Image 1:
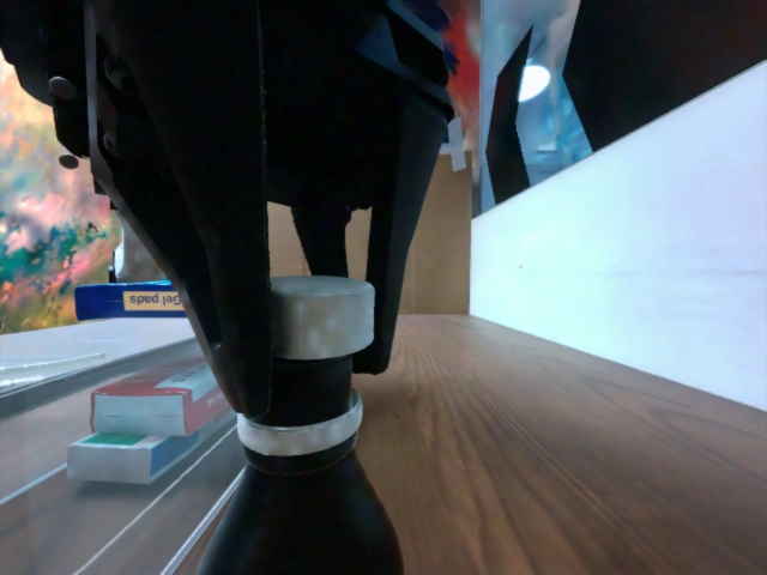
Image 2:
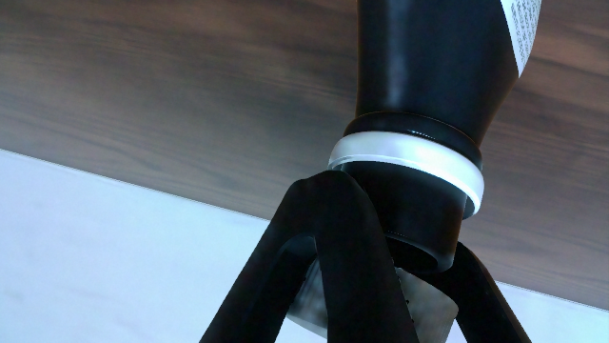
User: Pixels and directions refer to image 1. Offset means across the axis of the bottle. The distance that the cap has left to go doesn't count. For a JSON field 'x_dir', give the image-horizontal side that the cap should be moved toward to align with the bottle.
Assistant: left
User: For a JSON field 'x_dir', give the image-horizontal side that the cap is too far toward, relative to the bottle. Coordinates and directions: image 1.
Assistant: right
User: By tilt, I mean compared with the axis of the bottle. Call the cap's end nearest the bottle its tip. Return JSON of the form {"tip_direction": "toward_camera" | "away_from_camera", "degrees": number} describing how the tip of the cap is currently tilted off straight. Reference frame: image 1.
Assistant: {"tip_direction": "away_from_camera", "degrees": 8}
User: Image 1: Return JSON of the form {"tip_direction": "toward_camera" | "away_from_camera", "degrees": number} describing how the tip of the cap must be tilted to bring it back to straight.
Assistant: {"tip_direction": "toward_camera", "degrees": 8}
